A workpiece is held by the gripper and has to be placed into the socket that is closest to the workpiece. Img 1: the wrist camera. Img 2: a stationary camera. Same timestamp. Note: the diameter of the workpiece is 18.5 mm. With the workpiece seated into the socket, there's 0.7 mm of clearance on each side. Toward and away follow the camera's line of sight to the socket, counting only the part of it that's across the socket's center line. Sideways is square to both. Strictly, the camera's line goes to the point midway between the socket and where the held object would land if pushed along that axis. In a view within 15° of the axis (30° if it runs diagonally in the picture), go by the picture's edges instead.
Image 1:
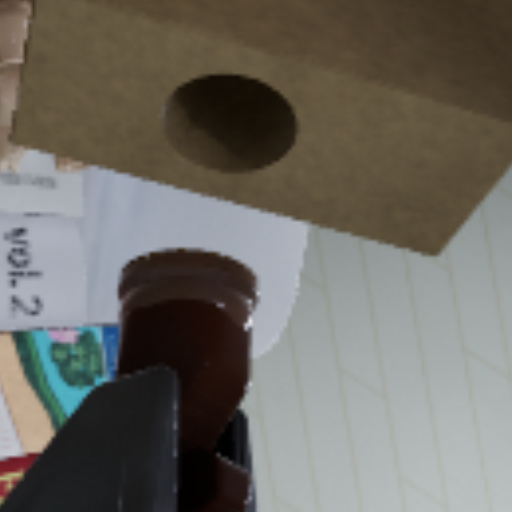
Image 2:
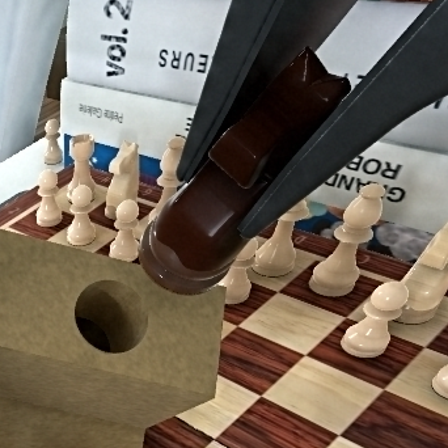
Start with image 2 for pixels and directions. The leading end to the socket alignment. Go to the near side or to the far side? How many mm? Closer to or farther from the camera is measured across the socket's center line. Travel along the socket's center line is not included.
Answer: 2 mm to the near side
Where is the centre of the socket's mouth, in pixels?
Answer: (111, 316)
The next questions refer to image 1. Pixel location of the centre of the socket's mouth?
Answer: (228, 126)
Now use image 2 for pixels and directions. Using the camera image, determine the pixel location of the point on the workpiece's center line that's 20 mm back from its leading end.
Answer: (238, 178)
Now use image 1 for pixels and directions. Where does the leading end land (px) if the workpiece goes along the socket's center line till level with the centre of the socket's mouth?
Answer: (213, 124)
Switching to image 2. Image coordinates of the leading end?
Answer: (181, 256)
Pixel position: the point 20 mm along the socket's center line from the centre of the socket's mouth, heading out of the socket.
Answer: (150, 277)
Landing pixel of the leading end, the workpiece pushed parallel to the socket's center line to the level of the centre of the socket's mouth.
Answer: (119, 316)
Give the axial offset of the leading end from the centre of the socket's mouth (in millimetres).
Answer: 28
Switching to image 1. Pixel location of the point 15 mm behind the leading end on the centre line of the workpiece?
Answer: (182, 388)
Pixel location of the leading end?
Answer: (188, 283)
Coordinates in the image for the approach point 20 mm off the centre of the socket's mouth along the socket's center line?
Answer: (212, 234)
